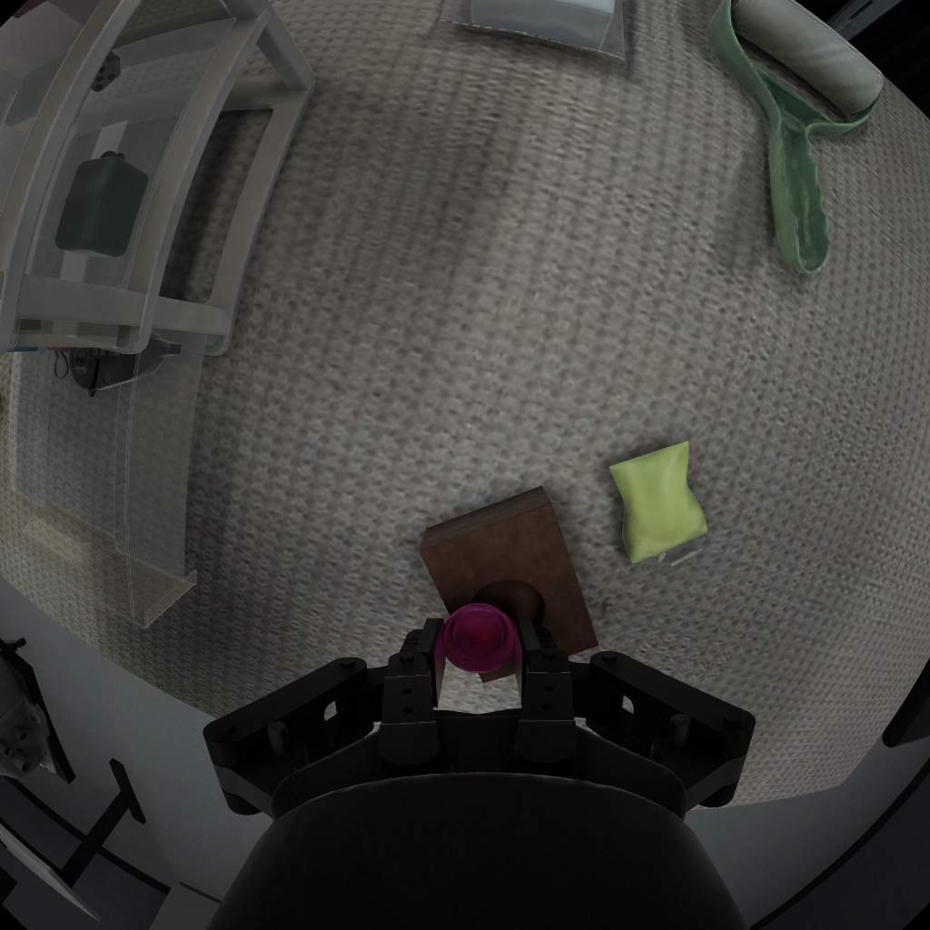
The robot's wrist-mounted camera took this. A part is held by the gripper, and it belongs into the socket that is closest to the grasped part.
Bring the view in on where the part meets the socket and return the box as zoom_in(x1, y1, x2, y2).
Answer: zoom_in(350, 510, 610, 770)
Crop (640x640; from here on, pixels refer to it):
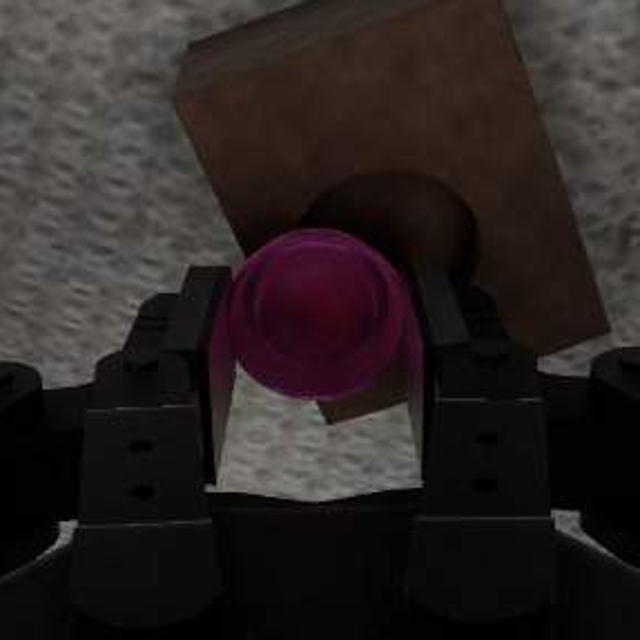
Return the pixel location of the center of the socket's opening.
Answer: (387, 252)
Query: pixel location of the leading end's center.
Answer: (316, 295)
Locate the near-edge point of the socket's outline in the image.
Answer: (385, 168)
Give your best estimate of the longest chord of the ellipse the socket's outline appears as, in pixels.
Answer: 188 px
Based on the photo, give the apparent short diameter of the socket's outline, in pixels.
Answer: 158 px
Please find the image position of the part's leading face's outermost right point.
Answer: (392, 291)
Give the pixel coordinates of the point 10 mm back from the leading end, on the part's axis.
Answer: (316, 320)
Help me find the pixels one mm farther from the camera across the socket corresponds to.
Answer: 4.9
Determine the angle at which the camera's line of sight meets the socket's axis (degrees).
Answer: 31°
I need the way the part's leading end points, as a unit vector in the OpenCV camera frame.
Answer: [0.03, -0.04, 1.00]
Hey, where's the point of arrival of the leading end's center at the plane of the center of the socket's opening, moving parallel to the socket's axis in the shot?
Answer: (316, 274)
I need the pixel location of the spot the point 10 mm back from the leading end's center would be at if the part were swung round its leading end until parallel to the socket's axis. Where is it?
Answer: (315, 328)
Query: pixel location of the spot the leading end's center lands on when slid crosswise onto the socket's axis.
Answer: (389, 272)
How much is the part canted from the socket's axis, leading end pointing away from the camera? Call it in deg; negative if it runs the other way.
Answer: 9
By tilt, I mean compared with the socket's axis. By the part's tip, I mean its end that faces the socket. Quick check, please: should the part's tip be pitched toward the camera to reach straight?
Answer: Yes
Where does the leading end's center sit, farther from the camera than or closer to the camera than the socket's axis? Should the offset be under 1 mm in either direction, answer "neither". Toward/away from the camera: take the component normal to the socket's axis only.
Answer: Farther
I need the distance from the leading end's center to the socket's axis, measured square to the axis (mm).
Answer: 13.1 mm
